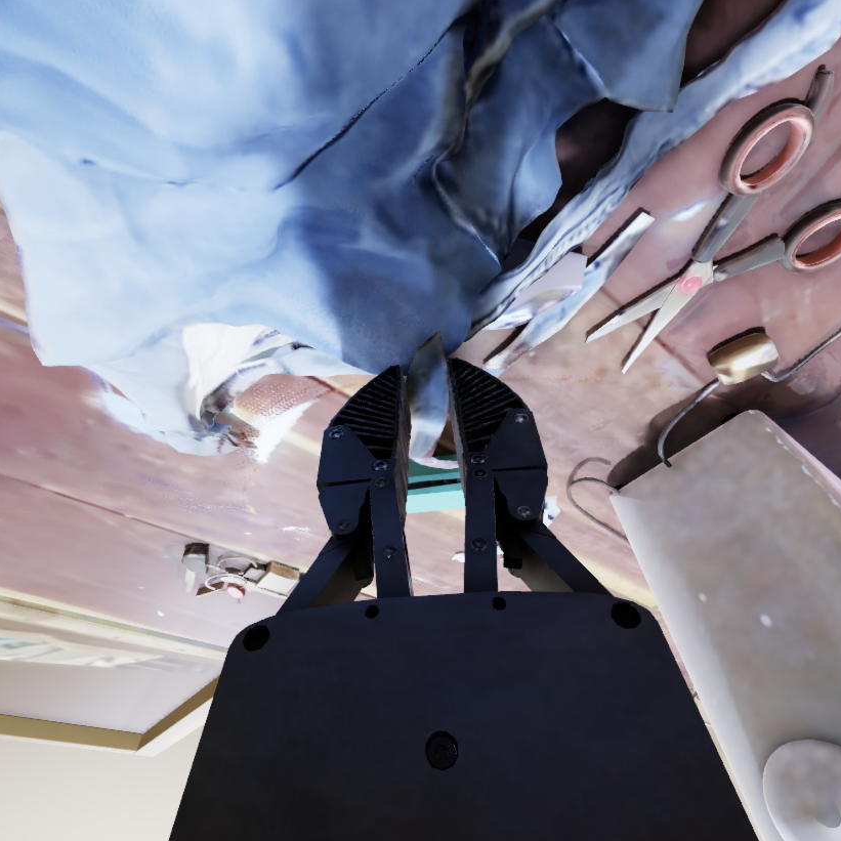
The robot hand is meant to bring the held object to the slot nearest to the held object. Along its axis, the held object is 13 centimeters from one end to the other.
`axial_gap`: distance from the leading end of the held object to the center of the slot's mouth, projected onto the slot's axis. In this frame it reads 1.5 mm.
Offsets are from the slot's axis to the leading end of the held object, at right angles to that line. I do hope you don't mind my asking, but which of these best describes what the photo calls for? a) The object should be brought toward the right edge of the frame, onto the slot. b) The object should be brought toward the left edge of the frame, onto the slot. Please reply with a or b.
b
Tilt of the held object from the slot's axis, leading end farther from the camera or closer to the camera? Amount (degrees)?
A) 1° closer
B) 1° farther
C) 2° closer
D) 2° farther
D
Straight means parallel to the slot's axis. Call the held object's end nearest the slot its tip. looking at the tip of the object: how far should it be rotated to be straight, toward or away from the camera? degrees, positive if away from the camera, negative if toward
-2°
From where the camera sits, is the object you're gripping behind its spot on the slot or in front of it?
Behind
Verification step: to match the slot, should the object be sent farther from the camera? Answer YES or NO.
NO
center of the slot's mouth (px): (430, 483)
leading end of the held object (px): (452, 467)
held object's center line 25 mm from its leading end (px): (449, 451)
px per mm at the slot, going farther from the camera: 1.5
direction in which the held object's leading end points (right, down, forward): [0.15, 0.47, 0.87]
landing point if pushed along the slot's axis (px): (452, 468)
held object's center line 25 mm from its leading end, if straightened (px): (448, 450)
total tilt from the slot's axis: 2°
